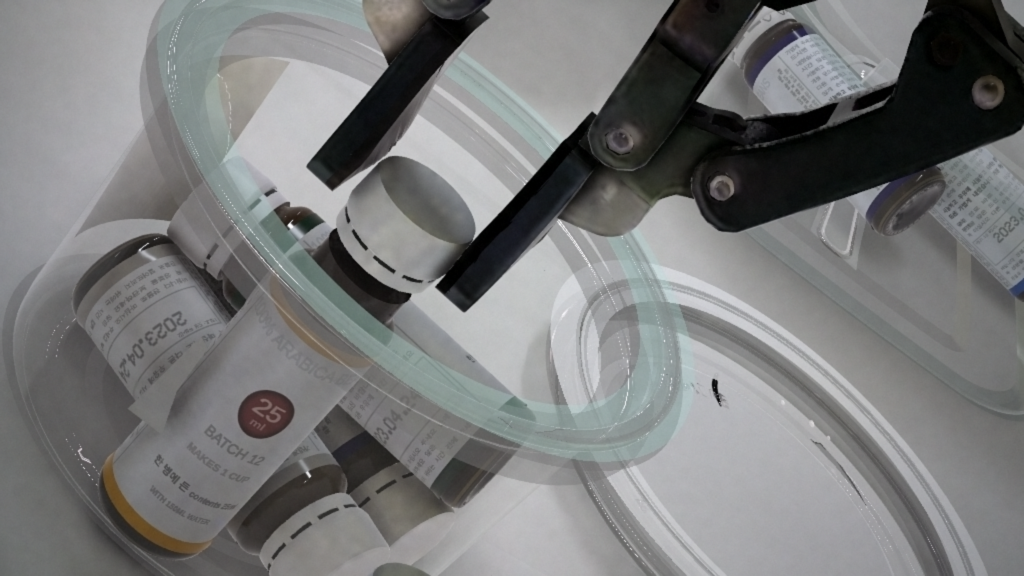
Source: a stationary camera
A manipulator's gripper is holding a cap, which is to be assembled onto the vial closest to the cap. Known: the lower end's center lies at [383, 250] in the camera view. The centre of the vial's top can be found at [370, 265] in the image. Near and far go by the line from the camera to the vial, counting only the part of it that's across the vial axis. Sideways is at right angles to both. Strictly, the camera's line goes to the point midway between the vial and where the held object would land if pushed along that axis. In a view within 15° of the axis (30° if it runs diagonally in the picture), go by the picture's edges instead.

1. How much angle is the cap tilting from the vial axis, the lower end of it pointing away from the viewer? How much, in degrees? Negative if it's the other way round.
0
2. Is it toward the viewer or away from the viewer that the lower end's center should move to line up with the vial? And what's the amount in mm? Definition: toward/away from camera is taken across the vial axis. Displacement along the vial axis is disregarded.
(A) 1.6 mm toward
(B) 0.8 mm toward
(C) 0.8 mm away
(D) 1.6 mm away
A
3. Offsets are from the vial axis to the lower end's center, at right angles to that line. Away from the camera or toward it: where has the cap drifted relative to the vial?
Away from it
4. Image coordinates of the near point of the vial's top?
[354, 283]
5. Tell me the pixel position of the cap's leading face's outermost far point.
[401, 230]
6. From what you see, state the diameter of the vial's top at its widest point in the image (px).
102
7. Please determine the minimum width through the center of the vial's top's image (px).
47
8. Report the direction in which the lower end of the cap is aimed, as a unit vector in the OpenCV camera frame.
[-0.60, 0.66, 0.45]
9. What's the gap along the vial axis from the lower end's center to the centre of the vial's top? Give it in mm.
3.0 mm
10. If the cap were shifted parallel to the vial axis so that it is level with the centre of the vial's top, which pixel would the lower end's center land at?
[373, 261]
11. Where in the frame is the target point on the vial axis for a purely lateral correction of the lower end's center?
[380, 253]
